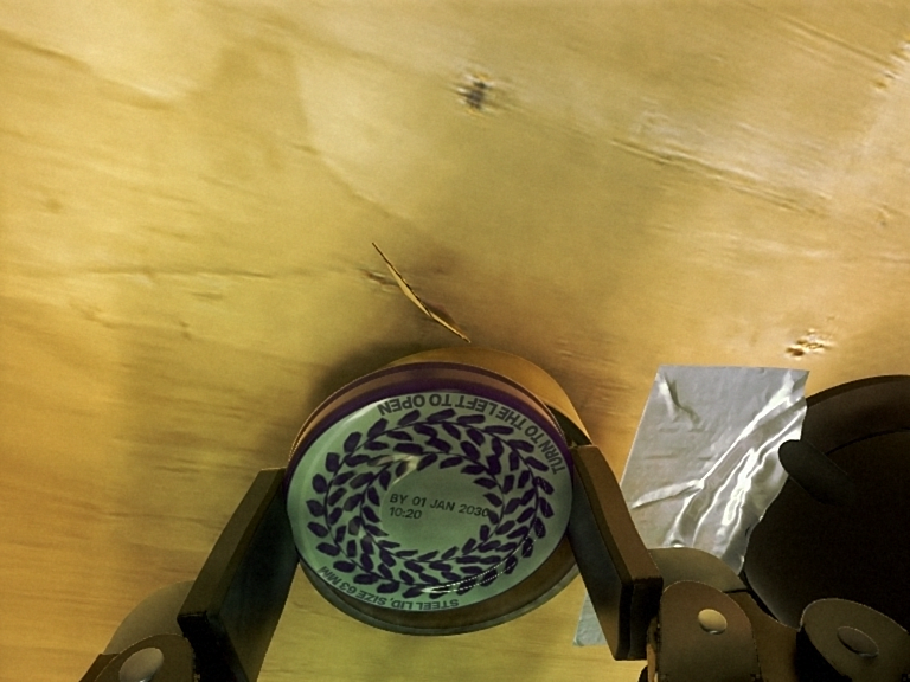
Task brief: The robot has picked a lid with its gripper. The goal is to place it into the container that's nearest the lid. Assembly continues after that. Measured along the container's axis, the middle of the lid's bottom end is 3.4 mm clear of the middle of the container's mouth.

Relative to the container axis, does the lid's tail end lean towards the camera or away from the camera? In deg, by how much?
away, 0.2°
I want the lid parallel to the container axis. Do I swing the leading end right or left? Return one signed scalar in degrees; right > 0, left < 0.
0.2
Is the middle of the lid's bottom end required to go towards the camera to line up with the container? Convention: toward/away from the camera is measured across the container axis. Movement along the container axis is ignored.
no
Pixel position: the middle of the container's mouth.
(453, 526)
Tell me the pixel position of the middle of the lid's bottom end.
(431, 485)
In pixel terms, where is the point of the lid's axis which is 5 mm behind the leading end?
(432, 500)
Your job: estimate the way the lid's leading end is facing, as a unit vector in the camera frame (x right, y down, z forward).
[-0.08, -0.40, 0.91]
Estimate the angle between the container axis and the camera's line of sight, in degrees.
46.1°
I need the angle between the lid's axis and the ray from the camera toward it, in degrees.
41.5°
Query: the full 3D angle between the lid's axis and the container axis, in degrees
0.3°
